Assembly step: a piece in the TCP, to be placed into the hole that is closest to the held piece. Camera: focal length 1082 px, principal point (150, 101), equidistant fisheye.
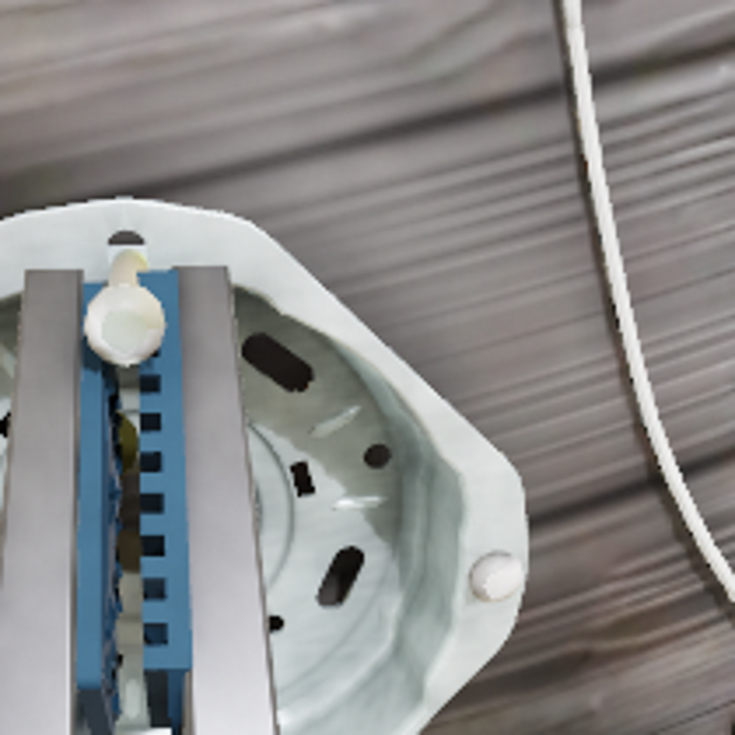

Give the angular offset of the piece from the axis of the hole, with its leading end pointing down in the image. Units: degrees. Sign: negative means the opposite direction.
1
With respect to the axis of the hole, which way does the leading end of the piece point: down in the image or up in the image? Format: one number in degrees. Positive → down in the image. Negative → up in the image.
1
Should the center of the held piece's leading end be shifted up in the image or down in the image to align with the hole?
Up
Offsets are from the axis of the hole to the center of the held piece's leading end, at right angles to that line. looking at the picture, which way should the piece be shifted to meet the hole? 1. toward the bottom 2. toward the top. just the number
2
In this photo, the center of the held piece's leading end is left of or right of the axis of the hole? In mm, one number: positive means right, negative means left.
0.4
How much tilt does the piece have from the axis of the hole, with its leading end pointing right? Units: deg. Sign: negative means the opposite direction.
1
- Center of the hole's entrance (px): (126, 250)
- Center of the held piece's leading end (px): (129, 264)
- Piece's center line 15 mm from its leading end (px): (127, 298)
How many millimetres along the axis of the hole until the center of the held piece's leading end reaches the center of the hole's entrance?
Hard to tell from nearly end-on: roughly 0 to 11 mm. A look from the side would help.
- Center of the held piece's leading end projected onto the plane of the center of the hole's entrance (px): (129, 264)
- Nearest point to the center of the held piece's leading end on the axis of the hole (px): (126, 250)
